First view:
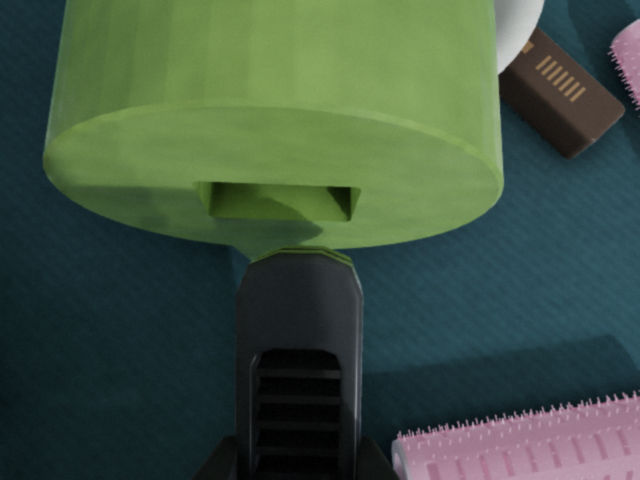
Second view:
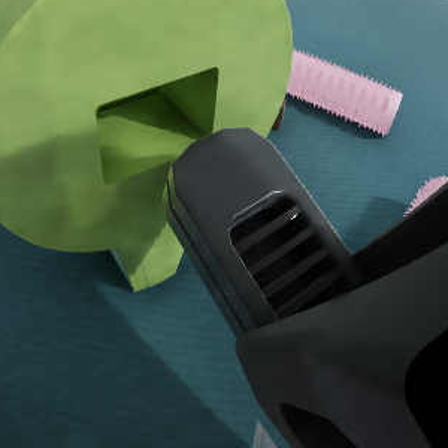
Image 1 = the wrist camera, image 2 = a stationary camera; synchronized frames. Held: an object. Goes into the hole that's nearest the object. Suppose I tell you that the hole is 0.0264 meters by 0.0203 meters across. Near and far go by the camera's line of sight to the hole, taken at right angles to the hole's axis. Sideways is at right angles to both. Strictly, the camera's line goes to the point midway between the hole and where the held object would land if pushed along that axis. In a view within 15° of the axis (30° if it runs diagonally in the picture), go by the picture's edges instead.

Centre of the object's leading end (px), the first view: (302, 248)
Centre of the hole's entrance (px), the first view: (278, 203)
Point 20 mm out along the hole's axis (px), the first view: (273, 321)
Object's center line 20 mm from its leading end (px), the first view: (301, 361)
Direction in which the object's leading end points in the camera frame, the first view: [0.02, -1.00, -0.08]
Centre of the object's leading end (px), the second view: (198, 153)
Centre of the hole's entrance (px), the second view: (161, 127)
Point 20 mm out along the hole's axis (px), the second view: (222, 194)
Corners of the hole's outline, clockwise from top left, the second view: (95, 106), (219, 65), (211, 143), (104, 186)
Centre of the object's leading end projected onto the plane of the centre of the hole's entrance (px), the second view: (179, 133)
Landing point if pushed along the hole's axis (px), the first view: (303, 210)

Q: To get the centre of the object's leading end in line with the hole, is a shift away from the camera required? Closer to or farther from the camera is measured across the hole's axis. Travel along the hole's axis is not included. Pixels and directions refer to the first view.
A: No

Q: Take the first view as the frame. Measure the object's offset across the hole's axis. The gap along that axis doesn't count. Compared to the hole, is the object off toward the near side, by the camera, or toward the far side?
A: Toward the far side, 3 mm.

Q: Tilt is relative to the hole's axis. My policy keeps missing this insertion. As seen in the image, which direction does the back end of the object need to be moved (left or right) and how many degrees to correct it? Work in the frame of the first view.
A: Left, 1.6 degrees

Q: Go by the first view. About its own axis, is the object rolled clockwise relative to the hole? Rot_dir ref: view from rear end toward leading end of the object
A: No

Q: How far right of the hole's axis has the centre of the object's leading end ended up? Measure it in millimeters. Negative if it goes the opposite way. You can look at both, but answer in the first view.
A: 4

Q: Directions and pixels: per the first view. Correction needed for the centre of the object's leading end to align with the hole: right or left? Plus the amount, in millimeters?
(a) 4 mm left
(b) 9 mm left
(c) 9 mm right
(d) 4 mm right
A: a

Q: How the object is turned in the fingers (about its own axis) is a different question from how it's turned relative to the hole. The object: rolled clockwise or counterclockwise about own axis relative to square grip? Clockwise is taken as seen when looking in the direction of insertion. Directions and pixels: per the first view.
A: Counterclockwise

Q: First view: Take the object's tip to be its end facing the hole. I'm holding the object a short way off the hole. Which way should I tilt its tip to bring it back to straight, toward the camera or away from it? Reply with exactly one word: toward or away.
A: away
